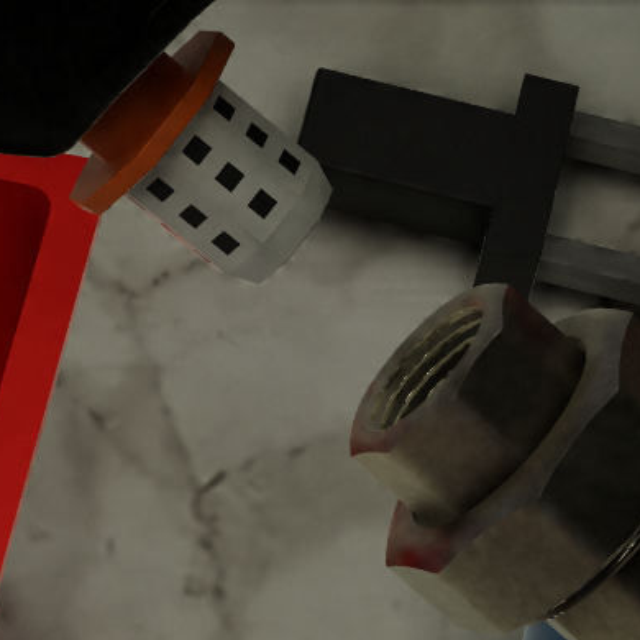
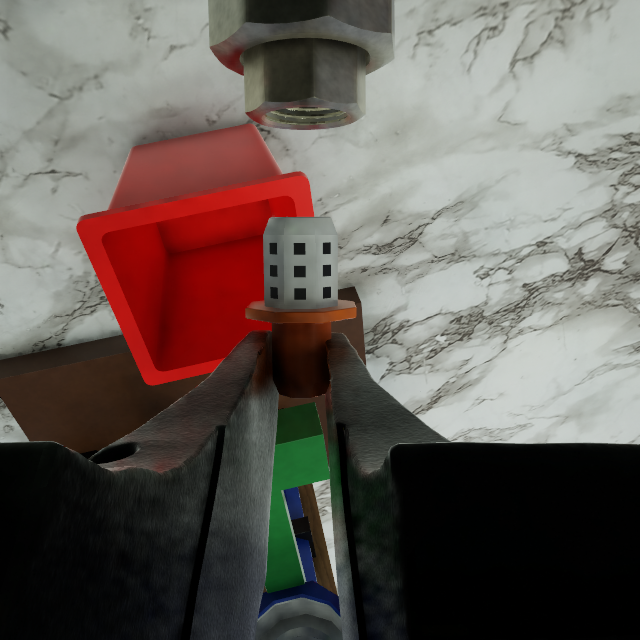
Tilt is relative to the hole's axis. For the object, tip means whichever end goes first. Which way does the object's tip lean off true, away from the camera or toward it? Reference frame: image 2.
Toward

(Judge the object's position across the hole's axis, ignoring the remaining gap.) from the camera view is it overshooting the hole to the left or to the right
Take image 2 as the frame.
to the left

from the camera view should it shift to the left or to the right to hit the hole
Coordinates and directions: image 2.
to the right
